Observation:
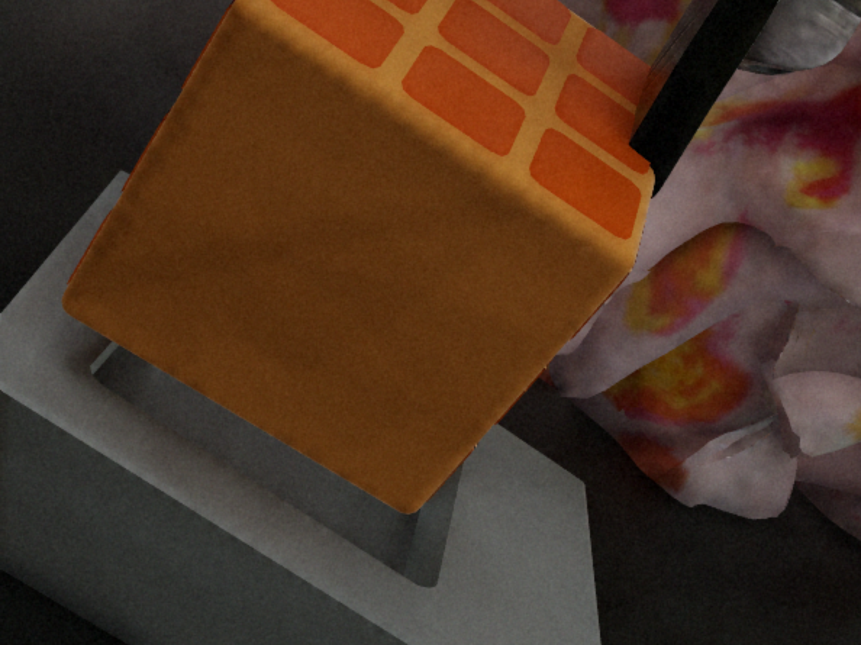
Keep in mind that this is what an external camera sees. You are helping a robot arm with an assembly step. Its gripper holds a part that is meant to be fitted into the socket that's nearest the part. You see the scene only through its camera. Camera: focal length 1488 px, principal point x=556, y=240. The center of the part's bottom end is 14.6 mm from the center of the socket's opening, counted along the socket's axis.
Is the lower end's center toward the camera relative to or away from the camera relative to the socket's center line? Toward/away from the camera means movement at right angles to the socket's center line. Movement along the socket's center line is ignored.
toward
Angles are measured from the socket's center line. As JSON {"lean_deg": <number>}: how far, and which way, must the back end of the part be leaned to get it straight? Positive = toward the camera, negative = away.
{"lean_deg": -15}
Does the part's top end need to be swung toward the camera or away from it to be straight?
The top end needs to be swung away from the camera.
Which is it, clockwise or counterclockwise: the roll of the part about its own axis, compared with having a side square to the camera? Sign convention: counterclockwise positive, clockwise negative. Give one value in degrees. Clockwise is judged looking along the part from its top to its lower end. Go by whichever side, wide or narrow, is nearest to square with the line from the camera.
9
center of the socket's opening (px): x=304, y=407
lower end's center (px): x=298, y=317
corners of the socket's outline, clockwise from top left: x=176, y=236, x=466, y=430, x=456, y=609, x=89, y=376
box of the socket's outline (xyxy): [89, 236, 466, 609]
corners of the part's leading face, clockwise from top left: x=185, y=124, x=484, y=317, x=429, y=537, x=56, y=316
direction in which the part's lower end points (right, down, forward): [-0.58, 0.65, 0.48]
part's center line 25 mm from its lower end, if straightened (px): x=396, y=190
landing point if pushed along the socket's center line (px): x=244, y=387
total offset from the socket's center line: 0.0117 m
